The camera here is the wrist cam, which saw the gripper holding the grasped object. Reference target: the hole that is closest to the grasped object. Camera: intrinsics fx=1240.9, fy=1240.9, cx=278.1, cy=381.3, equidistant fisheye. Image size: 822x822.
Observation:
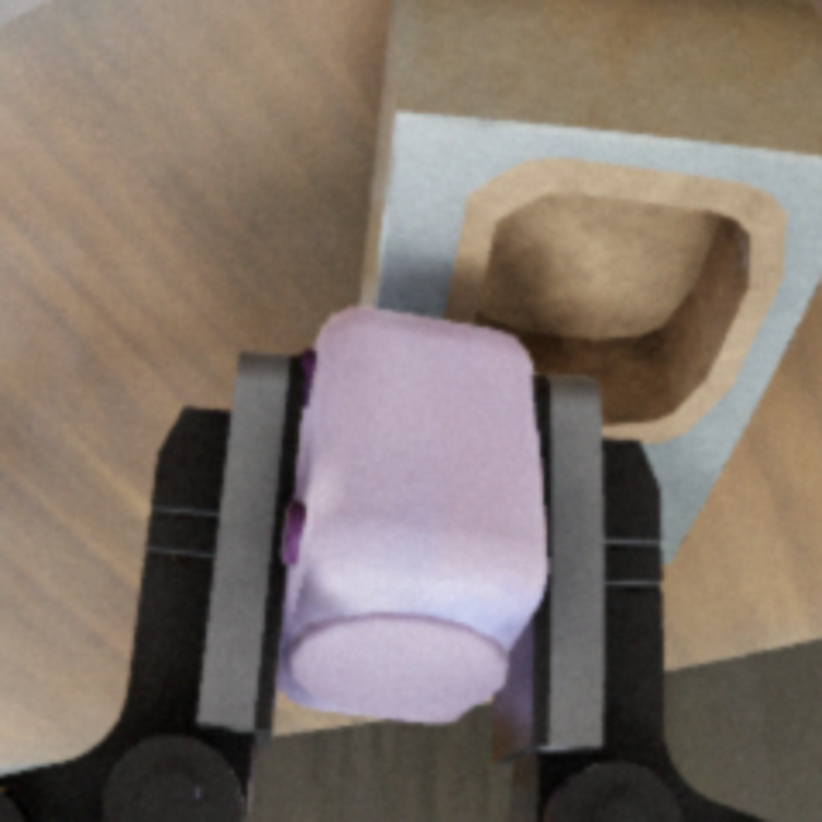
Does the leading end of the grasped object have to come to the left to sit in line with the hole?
No
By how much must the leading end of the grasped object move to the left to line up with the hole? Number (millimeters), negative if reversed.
-23.1
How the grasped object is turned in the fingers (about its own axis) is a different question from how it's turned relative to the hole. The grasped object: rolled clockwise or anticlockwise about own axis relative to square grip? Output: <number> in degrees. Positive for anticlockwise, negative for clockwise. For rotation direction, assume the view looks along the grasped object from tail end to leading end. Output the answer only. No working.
-6
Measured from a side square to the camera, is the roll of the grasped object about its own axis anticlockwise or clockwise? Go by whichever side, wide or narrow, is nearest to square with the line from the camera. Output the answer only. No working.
Clockwise
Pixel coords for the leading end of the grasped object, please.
(403, 397)
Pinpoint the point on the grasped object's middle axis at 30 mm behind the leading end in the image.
(399, 643)
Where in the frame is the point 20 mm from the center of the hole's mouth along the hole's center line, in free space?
(621, 468)
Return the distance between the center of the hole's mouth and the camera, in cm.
14.3 cm
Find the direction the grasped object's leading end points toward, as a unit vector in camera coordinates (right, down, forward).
[0.07, -0.77, 0.63]
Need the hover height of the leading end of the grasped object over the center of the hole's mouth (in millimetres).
10.5 mm
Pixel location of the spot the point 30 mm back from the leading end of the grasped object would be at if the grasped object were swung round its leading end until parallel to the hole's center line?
(397, 646)
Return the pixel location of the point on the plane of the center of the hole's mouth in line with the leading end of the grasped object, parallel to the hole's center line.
(404, 324)
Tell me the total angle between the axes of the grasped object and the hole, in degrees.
1°
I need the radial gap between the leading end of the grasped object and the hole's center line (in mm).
23.2 mm
